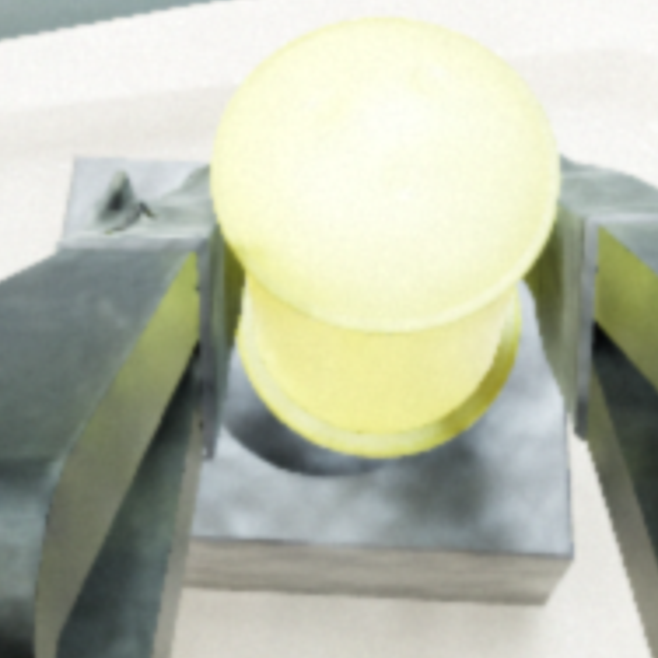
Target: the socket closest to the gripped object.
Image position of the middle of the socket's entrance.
[330, 340]
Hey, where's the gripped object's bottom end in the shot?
[377, 314]
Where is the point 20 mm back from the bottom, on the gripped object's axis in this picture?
[380, 249]
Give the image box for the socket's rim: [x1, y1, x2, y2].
[195, 217, 466, 477]
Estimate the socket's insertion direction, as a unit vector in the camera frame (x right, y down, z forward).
[-0.02, 0.57, 0.82]
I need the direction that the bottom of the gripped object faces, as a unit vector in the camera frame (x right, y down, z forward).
[0.00, 0.53, 0.85]
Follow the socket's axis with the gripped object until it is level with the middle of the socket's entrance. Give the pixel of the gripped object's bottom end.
[373, 356]
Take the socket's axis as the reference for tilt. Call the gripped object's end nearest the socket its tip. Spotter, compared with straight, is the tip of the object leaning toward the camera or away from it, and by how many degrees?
Away from the camera, 2°
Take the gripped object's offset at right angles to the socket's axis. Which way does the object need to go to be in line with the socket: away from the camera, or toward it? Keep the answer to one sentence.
It needs to go away from the camera.
